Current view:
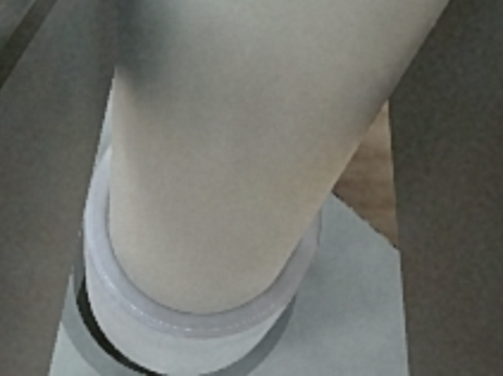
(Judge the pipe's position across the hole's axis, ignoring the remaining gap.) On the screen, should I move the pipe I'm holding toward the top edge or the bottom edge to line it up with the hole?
top
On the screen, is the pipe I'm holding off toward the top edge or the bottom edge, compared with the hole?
bottom
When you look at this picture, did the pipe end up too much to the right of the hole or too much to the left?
right
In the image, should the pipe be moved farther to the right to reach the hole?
No
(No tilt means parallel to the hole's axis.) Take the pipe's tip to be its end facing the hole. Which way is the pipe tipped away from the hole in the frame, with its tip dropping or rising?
rising
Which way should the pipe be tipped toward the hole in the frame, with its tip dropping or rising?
dropping
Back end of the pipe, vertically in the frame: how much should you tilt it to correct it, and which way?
2.2°, up
